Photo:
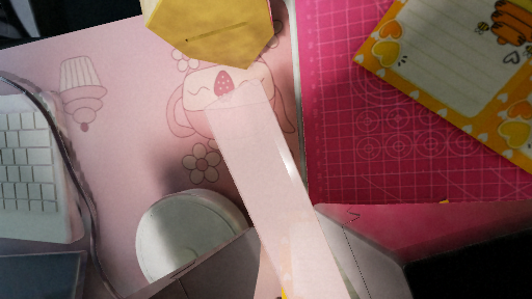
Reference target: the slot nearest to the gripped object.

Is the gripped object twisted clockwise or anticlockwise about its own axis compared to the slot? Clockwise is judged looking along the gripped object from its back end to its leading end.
anticlockwise
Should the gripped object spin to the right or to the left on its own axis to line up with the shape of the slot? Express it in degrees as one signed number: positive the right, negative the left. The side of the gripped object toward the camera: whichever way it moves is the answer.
12
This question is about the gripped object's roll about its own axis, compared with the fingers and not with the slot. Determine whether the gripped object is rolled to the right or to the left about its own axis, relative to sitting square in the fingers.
left
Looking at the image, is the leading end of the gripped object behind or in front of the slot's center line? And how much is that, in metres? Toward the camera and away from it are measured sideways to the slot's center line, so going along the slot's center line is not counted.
0.006 m in front
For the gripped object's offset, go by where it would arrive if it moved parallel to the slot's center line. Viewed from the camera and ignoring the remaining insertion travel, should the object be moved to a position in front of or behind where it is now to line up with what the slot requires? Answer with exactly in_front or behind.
behind
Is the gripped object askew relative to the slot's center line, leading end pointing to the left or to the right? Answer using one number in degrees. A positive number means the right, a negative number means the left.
-14
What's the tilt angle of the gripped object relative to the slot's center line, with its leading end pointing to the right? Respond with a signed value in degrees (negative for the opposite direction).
-14
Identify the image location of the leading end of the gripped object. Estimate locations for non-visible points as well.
(227, 93)
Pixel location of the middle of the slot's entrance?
(217, 31)
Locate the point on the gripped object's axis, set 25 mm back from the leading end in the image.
(248, 141)
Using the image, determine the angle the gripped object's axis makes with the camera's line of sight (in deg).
74
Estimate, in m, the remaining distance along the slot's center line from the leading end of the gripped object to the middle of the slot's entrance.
0.032 m
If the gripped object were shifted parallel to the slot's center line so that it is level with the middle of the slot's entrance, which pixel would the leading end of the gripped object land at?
(215, 24)
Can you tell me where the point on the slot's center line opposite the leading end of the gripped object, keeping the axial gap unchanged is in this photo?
(229, 96)
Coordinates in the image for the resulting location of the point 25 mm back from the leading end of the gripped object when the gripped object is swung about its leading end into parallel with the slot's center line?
(236, 145)
